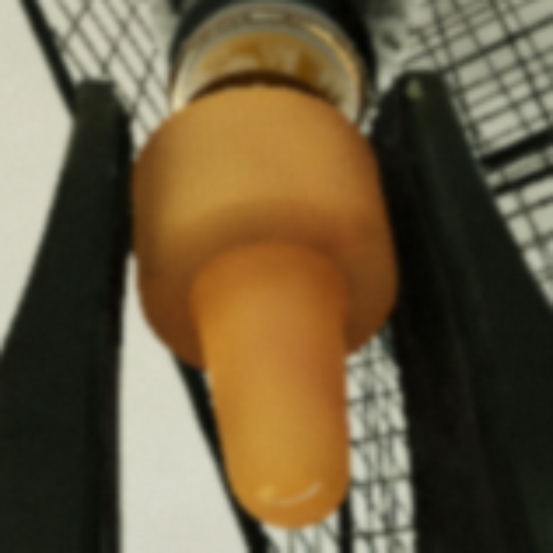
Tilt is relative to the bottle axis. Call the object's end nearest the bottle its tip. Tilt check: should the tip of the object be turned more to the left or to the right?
right
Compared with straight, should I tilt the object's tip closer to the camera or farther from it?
Farther from the camera.
